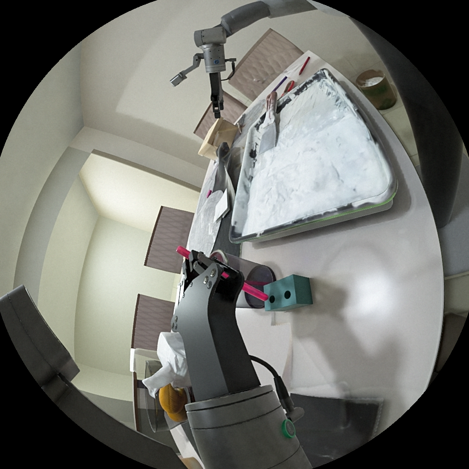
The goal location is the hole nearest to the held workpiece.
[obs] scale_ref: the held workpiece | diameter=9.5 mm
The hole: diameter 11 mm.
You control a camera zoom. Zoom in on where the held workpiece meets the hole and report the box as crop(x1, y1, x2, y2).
crop(220, 250, 320, 350)
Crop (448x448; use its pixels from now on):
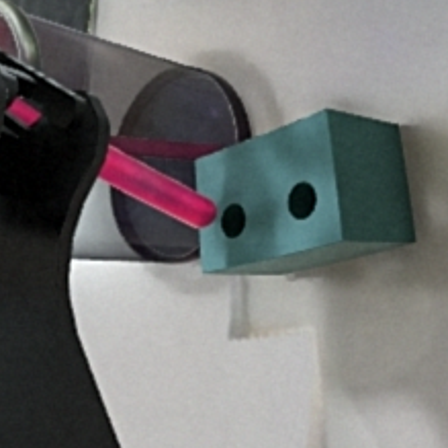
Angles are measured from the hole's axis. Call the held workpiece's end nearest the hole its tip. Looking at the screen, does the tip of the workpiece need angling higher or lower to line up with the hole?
Higher
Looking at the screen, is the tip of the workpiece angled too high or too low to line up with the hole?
Too low
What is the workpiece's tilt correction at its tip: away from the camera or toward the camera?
The tip needs 8° away from the camera.
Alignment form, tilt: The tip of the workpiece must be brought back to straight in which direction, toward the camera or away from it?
The tip must be brought back 8° away from the camera.
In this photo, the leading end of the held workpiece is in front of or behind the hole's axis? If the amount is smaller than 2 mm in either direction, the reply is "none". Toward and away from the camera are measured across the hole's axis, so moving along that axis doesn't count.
behind
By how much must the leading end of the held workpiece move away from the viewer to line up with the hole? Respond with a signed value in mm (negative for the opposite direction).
-3
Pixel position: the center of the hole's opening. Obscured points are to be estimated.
(233, 220)
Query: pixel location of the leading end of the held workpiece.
(209, 216)
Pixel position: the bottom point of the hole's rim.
(231, 238)
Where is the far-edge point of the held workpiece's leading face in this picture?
(200, 216)
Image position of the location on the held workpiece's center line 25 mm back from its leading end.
(145, 183)
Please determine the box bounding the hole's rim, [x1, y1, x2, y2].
[220, 203, 246, 238]
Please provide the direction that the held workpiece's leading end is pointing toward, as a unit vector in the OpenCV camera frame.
[0.82, 0.53, 0.23]
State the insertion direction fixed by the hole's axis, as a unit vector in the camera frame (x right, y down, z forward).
[0.84, 0.30, 0.46]
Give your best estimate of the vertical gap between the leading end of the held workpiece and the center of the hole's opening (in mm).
7 mm
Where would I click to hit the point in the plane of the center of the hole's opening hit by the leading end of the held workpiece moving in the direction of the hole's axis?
(226, 218)
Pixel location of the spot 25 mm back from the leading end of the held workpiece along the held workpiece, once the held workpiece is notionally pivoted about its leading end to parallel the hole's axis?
(144, 209)
